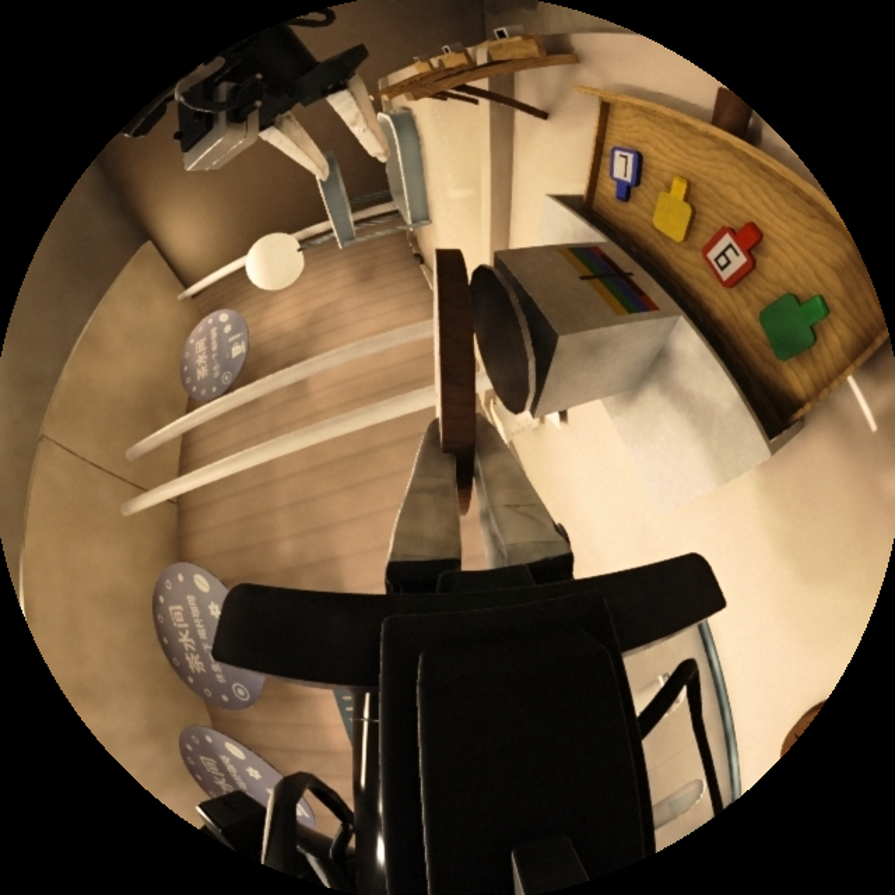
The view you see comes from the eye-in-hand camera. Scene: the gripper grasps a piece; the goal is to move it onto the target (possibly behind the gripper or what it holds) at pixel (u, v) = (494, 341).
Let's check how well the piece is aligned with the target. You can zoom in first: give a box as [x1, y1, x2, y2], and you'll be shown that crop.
[290, 210, 650, 570]
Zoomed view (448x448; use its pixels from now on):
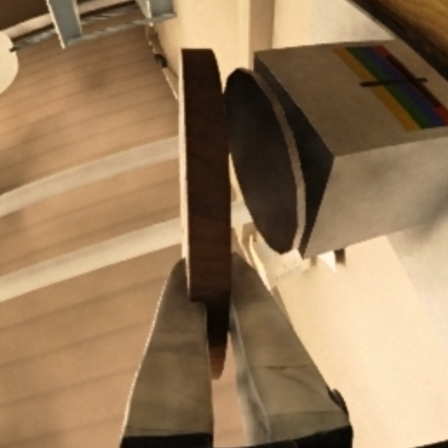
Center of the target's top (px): (254, 162)
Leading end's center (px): (209, 214)
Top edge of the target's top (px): (227, 73)
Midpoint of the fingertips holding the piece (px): (204, 272)
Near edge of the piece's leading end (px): (231, 216)
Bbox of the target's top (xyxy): [222, 69, 297, 254]
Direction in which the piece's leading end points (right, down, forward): [1.00, -0.03, 0.04]
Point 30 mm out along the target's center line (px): (182, 181)
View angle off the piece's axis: 85 degrees
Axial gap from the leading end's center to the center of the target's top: 21.8 mm
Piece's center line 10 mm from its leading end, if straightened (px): (186, 220)
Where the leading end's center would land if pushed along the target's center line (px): (257, 200)

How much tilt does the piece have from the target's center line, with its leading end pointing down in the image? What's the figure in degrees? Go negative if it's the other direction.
15

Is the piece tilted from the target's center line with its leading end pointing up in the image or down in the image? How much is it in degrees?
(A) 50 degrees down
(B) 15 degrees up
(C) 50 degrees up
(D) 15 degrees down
D

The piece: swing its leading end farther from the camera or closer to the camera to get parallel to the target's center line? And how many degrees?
Farther, 4 degrees

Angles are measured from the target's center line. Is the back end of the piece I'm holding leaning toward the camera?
No.

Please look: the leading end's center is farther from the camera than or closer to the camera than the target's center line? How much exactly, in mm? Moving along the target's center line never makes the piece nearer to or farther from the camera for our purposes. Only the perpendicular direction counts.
Can't tell exactly from this view: somewhere between 9.0 mm farther and 19.0 mm farther. A closer look or another angle would help.

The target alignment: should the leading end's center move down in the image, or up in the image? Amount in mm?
Up, 15.5 mm
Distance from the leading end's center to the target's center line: 18.9 mm
